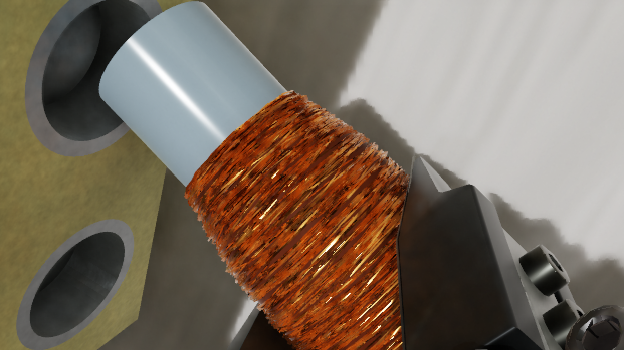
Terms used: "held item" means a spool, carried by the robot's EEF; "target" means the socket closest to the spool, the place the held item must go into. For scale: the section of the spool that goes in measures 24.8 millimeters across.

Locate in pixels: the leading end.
(157, 54)
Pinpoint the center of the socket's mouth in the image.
(104, 73)
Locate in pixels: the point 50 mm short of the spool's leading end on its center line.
(349, 258)
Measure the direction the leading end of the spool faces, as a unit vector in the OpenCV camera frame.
[-0.68, -0.73, -0.04]
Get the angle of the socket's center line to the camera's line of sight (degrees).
53°
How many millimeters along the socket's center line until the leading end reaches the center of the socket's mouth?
7.2 mm
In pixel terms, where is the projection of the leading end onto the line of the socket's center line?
(136, 90)
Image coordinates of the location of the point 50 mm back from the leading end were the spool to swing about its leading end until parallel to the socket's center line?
(405, 183)
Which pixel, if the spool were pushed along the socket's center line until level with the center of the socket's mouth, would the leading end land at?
(125, 37)
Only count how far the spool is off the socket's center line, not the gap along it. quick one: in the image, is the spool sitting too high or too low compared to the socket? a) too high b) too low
a
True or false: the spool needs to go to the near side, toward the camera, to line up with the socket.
True
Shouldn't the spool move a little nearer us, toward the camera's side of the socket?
Yes
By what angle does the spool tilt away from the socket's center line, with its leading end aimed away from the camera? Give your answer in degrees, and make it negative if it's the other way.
-12
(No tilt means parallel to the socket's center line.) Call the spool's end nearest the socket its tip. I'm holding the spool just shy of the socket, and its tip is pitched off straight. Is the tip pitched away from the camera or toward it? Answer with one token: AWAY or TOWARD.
TOWARD
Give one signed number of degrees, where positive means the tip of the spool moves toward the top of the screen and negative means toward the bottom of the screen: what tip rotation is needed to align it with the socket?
-19
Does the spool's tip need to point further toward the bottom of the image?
Yes
